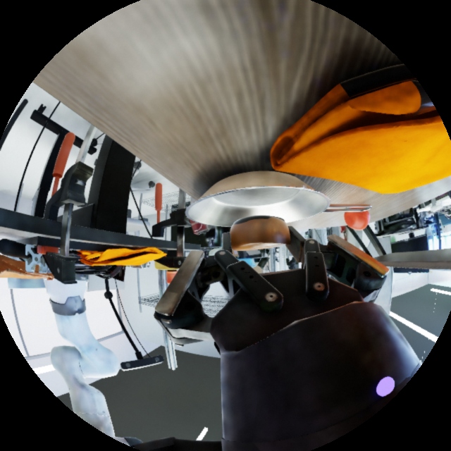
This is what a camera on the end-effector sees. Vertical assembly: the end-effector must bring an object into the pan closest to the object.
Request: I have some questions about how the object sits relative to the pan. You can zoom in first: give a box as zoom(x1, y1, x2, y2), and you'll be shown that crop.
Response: zoom(140, 90, 400, 350)
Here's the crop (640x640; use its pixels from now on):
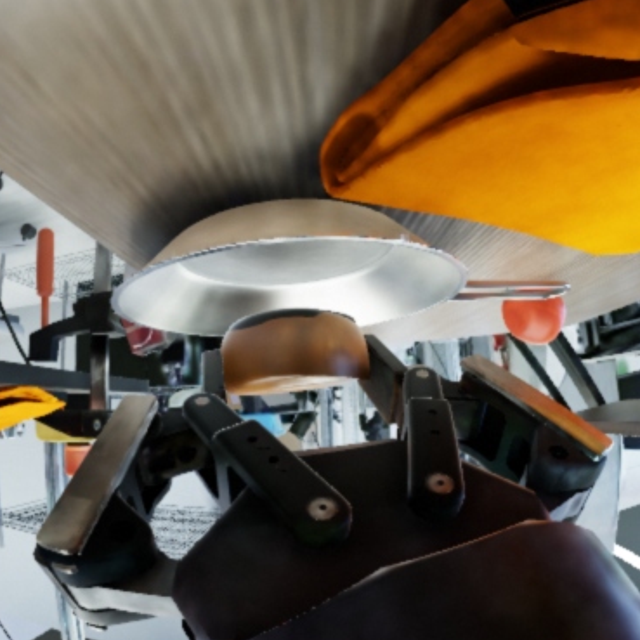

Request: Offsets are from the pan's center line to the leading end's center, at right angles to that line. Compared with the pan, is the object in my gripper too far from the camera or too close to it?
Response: It's too far from the camera.

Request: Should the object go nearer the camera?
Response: Yes

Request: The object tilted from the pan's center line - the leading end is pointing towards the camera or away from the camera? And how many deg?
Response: Away, 2°

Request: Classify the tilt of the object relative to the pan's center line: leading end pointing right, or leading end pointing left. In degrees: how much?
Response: Left, 1°
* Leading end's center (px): [291, 319]
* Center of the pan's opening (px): [290, 306]
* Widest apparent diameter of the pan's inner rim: 339 px
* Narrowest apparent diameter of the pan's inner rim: 90 px
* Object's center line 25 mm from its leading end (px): [296, 380]
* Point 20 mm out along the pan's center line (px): [294, 357]
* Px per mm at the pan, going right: 2.6
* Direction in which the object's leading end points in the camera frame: [-0.05, -0.98, 0.21]
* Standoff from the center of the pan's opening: 3.2 mm
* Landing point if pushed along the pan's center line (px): [290, 311]
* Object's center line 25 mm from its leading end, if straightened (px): [295, 380]
